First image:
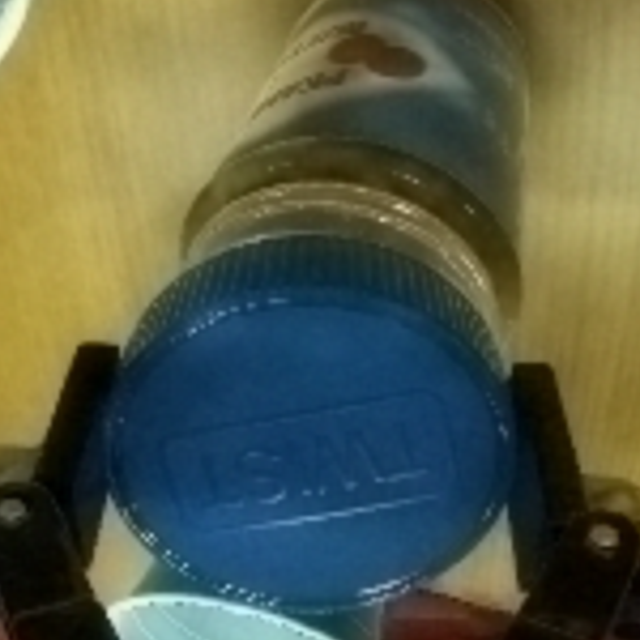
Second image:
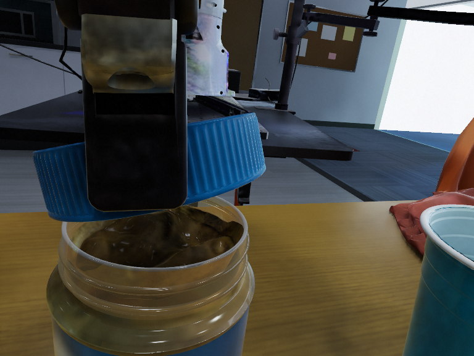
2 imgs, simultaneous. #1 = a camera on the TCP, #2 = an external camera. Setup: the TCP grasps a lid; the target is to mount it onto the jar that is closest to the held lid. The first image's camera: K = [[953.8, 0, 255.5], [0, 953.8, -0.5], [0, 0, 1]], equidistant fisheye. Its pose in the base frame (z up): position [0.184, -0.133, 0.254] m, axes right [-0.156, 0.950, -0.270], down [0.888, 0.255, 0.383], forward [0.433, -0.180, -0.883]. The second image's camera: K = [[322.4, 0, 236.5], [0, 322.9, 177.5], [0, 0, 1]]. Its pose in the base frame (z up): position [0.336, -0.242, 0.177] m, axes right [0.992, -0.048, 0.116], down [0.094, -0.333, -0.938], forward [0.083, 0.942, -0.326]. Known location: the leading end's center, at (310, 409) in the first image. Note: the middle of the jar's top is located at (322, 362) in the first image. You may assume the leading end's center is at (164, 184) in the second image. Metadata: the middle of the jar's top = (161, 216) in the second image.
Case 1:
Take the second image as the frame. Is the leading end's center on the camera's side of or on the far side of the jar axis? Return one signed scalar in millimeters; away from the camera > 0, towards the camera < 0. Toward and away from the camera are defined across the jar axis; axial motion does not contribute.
0.6
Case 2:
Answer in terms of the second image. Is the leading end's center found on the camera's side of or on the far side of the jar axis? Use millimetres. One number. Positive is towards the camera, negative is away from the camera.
-0.6
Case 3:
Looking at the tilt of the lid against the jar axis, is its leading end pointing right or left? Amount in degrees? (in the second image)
right, 15°
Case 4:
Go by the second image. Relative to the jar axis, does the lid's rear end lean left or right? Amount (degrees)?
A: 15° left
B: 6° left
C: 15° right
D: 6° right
A
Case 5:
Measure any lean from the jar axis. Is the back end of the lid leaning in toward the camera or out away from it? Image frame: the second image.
away
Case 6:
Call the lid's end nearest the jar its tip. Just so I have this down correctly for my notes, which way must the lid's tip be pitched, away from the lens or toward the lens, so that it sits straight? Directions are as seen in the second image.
Away
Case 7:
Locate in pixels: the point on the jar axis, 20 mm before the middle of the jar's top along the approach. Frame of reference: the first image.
(297, 436)
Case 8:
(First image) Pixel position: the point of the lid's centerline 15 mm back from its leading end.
(308, 456)
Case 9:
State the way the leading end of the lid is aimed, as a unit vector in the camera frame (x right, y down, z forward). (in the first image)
[0.08, -0.16, 0.98]
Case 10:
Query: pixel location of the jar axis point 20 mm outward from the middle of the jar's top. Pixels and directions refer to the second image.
(163, 164)
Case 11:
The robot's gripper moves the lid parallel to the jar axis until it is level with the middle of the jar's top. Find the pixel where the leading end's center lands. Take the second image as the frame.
(162, 216)
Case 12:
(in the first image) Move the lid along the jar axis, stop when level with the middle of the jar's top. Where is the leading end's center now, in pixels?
(325, 364)
